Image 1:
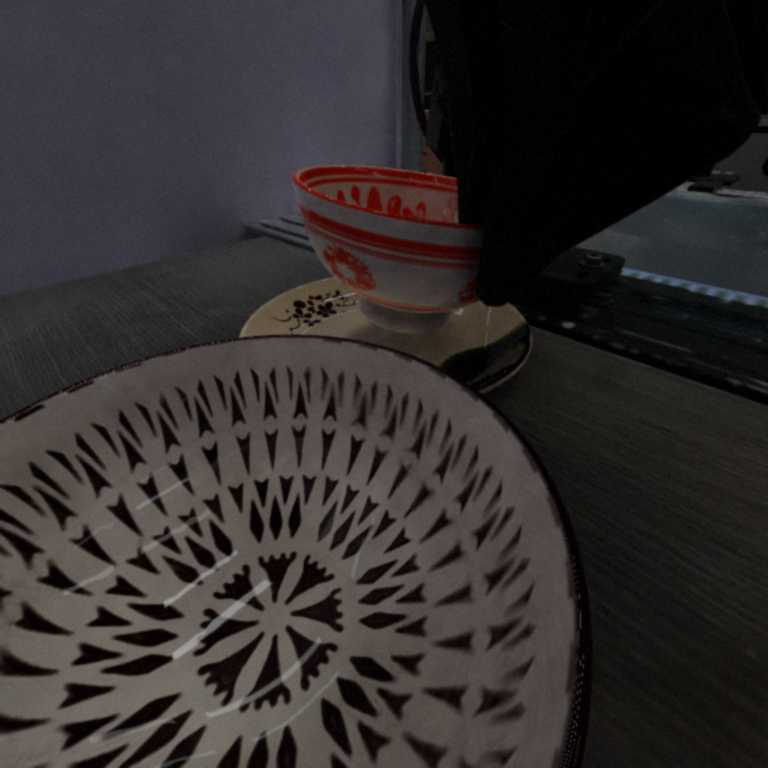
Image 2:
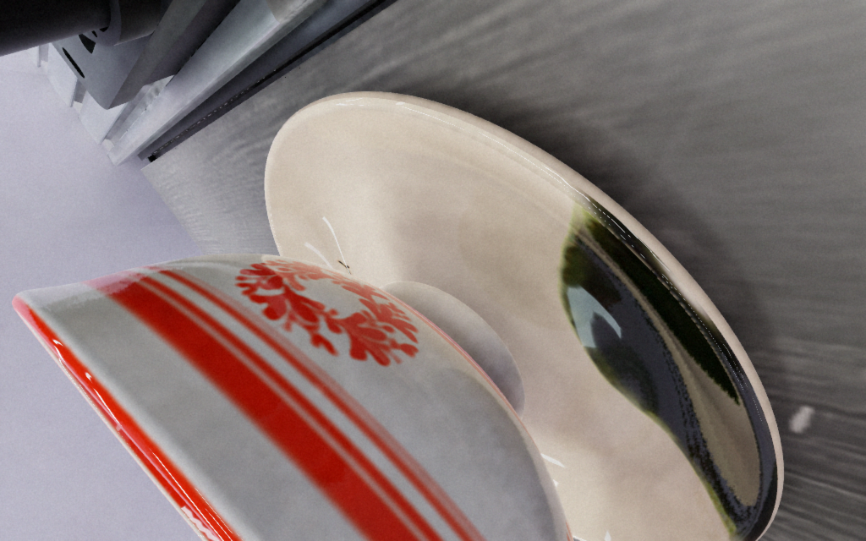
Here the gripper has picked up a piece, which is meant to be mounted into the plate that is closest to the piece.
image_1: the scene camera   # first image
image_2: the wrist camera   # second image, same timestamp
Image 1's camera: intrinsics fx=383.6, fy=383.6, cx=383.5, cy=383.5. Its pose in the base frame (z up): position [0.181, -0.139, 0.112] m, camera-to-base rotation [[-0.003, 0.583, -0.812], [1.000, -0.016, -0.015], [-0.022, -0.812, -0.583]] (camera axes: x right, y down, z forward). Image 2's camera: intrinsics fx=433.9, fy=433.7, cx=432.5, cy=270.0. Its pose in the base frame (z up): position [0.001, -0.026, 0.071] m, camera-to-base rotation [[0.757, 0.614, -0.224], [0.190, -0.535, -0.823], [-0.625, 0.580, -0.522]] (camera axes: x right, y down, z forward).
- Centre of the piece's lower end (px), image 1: (404, 312)
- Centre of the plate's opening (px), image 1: (383, 321)
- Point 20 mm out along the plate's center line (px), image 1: (382, 285)
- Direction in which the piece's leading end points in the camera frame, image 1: [-0.12, 0.80, 0.59]
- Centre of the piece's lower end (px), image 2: (442, 357)
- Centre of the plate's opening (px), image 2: (445, 364)
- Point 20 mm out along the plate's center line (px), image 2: (399, 417)
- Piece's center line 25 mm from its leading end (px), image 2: (378, 428)
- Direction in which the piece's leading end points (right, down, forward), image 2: [0.58, -0.51, 0.64]
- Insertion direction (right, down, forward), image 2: [0.63, -0.58, 0.52]
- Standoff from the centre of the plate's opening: 0.004 m
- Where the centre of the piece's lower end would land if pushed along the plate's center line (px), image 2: (452, 346)
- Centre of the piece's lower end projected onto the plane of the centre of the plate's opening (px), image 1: (404, 319)
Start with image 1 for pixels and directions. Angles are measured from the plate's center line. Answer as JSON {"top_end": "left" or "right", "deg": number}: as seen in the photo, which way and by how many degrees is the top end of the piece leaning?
{"top_end": "right", "deg": 8}
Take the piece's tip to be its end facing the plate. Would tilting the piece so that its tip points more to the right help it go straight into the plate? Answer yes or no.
yes
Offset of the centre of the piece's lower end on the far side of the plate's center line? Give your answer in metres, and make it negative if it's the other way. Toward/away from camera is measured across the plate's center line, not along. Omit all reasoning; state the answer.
0.001
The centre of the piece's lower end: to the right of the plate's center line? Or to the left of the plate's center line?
Right
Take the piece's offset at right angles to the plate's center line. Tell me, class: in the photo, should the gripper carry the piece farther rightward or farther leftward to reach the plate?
It should carry it farther leftward.
